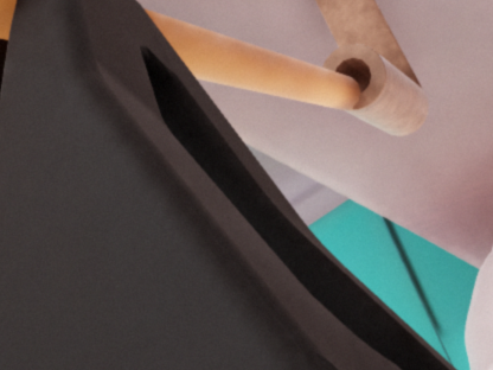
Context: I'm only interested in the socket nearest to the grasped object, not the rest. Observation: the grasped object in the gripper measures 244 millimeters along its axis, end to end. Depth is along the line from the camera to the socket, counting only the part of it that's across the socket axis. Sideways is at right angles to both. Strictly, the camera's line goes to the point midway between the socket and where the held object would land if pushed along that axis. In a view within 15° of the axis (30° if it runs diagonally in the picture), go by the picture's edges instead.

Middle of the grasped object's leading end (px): (344, 93)
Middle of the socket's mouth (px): (352, 76)
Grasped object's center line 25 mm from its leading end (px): (311, 84)
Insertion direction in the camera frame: [0.29, 0.10, 0.95]
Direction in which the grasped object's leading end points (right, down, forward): [0.27, 0.02, 0.96]
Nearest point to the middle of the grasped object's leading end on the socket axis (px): (351, 75)
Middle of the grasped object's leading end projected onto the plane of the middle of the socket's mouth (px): (346, 93)

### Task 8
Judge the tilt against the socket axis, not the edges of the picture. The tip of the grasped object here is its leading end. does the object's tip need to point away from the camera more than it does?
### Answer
no

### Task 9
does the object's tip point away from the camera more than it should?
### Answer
yes

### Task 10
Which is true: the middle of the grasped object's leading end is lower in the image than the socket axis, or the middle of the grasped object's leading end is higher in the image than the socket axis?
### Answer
Lower

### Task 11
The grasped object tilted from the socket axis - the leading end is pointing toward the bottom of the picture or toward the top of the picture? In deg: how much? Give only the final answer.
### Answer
4° up

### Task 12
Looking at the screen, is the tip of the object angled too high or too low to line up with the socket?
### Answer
Too high
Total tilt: 5°
